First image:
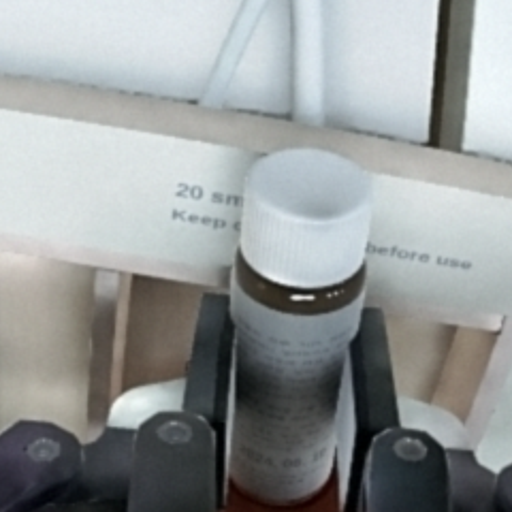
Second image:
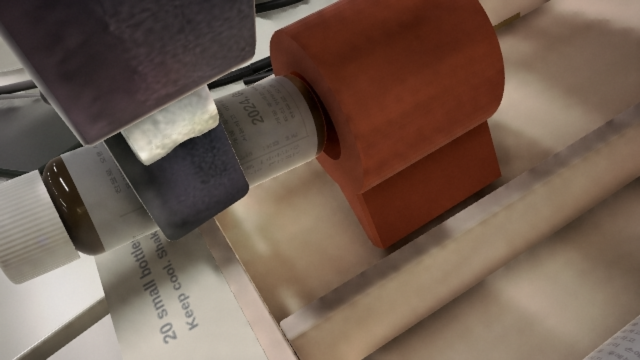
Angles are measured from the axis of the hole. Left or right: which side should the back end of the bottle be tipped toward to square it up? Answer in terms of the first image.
Right

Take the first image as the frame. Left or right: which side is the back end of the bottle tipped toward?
Left

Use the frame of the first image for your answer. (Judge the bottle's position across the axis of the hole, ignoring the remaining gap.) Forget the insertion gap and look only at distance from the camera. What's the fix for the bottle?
Move it away from the camera.

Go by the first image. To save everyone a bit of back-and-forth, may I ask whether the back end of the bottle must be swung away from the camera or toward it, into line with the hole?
Away

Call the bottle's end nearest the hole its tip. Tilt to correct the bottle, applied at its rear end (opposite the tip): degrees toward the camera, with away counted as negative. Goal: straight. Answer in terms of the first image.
-11°
